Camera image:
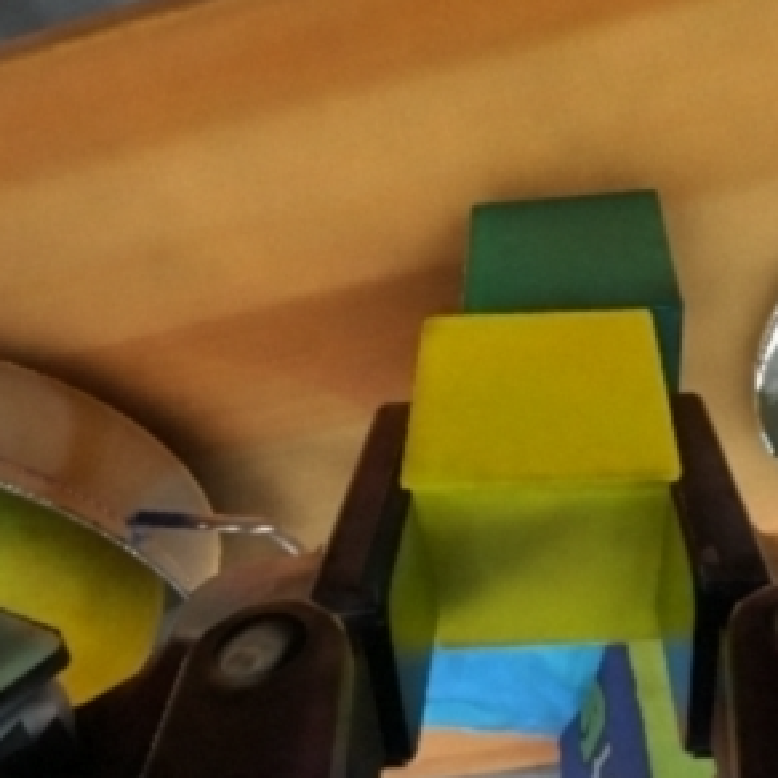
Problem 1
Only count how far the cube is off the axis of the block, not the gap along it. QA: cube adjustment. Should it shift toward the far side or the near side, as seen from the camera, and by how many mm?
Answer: Far side, 0.9 mm

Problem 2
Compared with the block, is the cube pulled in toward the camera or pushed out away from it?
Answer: Pulled in

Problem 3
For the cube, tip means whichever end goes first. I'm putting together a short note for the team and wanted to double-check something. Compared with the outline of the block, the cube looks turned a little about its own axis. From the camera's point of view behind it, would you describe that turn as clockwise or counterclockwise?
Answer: Clockwise

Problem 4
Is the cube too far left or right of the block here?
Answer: left

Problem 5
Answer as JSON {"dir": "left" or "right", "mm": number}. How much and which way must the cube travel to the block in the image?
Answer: {"dir": "right", "mm": 5.0}
